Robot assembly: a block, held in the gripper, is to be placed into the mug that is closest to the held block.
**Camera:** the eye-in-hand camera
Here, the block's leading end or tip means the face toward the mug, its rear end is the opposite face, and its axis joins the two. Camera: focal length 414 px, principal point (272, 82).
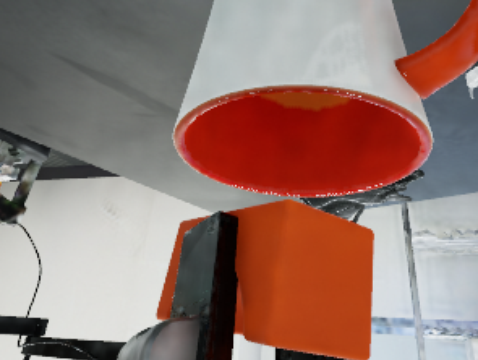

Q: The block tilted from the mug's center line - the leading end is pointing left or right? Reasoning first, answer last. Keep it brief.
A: Leading end at (265, 224)
20 mm back along its center line: (253, 297)
If it were straight, that would be at (261, 298)
The difference has a component of 8.0 px left
At about 3.61 px/mm, that's 8.0 / 3.61 = 2.2 mm
Its rear end leans asin(2.2 / 20) = 6° that way, so its leading end points right
So: Right
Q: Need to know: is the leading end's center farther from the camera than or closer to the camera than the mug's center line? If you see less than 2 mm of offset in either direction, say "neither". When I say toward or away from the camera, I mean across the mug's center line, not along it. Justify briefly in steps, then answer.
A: Leading end at (265, 224), mug at (299, 156)
Gap along the axis ≈ 26.8 mm
Pushed straight in, it lands at (269, 143)
Its miss has a component of 12.4 px closer to the camera
Scale that way ≈ 1.22 px/mm
Offset = 12.4 / 1.22 = 10.2 mm
So: Closer
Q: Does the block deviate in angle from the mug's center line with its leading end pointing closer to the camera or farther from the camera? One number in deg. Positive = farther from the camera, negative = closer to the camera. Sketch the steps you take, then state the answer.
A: If it were straight, the block would be seen about 75° from end-on
It's seen about 78° from end-on
Its rear end leans 78 - 75 = 3° farther from the camera, so its leading end points closer to the camera
So: -3
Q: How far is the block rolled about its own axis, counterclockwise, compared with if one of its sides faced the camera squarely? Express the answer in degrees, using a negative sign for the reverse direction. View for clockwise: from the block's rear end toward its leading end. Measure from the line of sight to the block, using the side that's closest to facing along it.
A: -33
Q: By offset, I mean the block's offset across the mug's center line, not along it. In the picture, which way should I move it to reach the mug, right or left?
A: right
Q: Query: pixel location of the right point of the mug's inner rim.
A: (418, 161)
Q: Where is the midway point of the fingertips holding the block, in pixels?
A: (259, 238)
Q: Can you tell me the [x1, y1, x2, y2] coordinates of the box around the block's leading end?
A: [179, 196, 376, 241]
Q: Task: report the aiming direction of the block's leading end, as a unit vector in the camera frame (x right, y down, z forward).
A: [0.16, -0.85, 0.51]
